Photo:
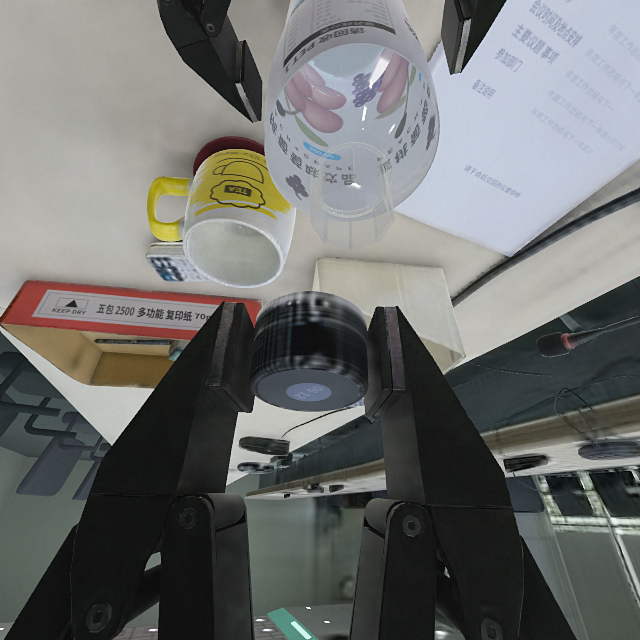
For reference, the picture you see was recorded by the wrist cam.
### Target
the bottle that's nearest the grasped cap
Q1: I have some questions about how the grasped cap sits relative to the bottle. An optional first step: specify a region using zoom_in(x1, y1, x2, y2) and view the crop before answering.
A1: zoom_in(150, 140, 450, 440)
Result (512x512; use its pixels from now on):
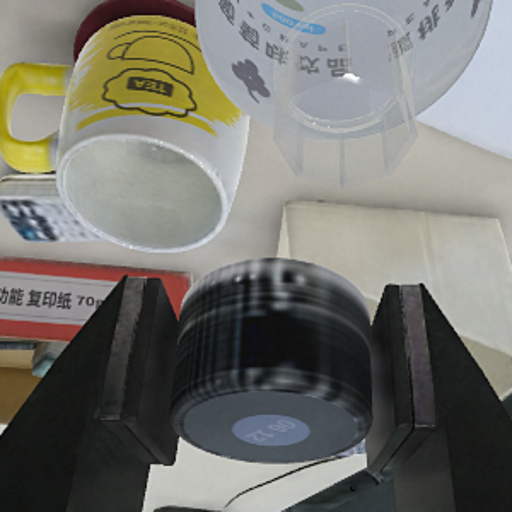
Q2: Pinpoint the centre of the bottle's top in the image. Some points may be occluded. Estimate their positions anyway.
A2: [345, 138]
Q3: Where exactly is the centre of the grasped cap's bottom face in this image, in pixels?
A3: [275, 318]
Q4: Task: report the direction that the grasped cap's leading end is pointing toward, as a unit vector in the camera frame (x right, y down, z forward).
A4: [0.02, -0.81, 0.59]
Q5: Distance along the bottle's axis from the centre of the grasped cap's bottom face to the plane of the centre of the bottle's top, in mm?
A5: 32.0 mm
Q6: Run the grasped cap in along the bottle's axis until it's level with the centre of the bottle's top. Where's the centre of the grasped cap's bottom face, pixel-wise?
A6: [280, 181]
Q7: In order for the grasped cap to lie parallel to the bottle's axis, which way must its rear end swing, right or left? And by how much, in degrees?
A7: 0°
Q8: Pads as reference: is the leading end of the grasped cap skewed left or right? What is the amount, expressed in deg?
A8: 0°
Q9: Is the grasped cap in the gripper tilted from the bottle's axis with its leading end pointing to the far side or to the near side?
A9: Far side
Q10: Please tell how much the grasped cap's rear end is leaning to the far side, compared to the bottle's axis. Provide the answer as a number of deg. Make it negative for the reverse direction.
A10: -5
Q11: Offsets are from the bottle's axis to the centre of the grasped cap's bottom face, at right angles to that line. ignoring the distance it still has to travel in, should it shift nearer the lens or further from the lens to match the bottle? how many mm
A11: nearer the lens, 10.7 mm
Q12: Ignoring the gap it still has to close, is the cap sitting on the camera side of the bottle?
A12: No
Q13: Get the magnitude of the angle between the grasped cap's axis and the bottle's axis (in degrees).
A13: 5
